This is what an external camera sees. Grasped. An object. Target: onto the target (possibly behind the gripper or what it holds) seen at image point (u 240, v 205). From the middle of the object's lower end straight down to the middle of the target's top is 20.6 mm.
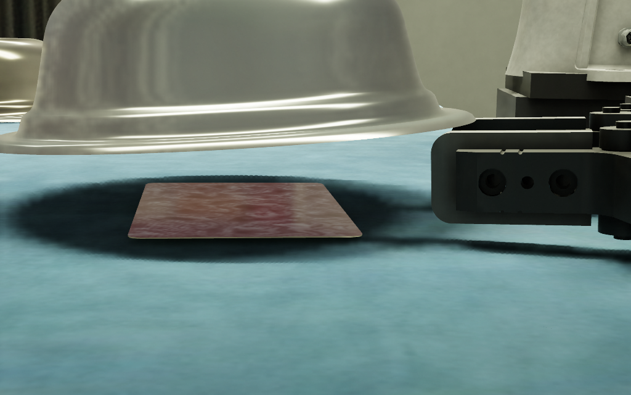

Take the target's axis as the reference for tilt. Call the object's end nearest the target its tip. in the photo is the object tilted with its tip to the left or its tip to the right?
right
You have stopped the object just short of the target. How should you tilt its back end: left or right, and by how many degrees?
Right, 4°
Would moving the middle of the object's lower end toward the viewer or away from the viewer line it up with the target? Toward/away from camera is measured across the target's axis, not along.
Toward
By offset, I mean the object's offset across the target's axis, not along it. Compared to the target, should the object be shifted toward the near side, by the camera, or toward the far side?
Toward the near side, 6.7 mm.
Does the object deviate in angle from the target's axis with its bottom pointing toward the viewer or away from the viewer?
Toward
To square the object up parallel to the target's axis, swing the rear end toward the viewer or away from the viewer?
Toward
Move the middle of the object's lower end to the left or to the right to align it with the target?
Right
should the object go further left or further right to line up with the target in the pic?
further right
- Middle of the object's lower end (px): (232, 129)
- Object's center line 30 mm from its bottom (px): (226, 22)
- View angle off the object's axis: 86°
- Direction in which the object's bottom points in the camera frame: [0.05, 0.99, 0.13]
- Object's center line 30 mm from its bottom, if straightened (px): (233, 22)
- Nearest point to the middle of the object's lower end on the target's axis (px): (240, 132)
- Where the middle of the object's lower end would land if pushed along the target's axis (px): (232, 201)
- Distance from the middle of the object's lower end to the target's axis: 7.0 mm
